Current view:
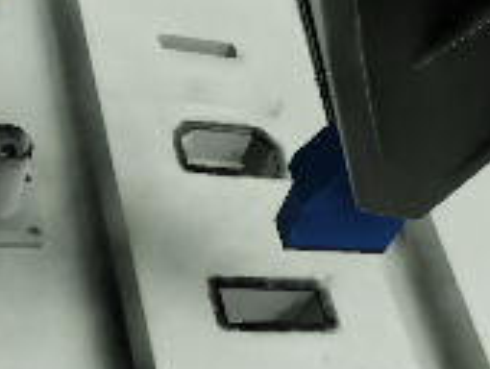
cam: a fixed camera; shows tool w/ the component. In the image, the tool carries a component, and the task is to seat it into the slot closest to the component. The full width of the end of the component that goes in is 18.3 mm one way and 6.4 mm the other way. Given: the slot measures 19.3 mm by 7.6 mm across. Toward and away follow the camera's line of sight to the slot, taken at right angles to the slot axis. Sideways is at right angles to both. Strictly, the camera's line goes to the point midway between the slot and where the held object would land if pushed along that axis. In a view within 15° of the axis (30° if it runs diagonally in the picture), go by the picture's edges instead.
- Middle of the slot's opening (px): (274, 304)
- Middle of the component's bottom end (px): (329, 236)
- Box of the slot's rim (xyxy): [218, 285, 328, 323]
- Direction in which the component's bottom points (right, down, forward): [-0.34, 0.57, 0.74]
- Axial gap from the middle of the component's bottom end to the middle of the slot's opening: 19.0 mm
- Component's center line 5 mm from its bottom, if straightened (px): (342, 217)
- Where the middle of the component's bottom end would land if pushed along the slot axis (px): (286, 305)
